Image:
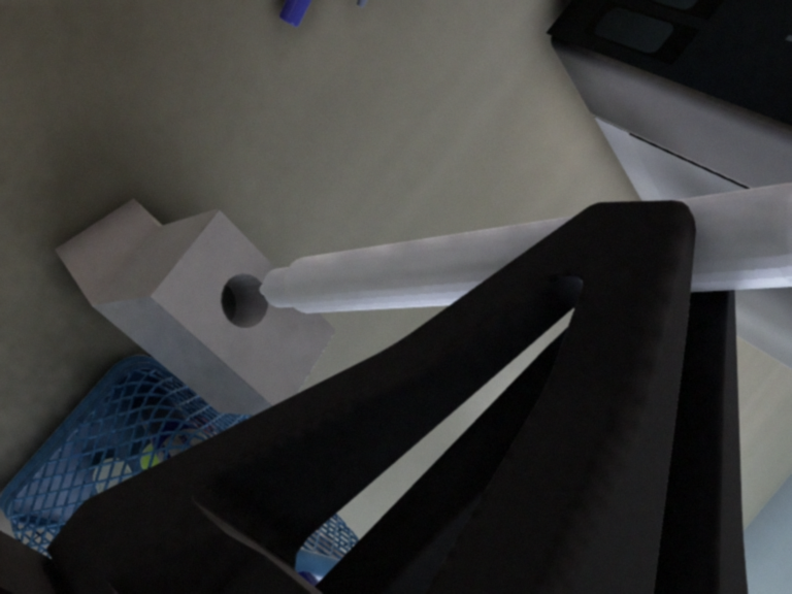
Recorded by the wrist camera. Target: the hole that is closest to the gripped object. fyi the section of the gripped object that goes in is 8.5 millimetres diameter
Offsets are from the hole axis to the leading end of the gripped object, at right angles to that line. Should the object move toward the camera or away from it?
away
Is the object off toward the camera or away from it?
toward
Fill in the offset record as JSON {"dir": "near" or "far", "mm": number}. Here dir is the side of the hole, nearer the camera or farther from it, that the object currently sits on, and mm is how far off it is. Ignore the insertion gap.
{"dir": "near", "mm": 4}
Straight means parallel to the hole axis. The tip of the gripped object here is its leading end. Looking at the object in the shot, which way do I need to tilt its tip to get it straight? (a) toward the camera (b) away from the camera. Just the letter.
a
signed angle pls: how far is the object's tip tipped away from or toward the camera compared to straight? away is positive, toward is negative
+2°
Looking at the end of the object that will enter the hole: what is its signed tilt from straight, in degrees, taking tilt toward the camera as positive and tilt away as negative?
-2°
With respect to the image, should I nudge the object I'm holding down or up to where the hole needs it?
down
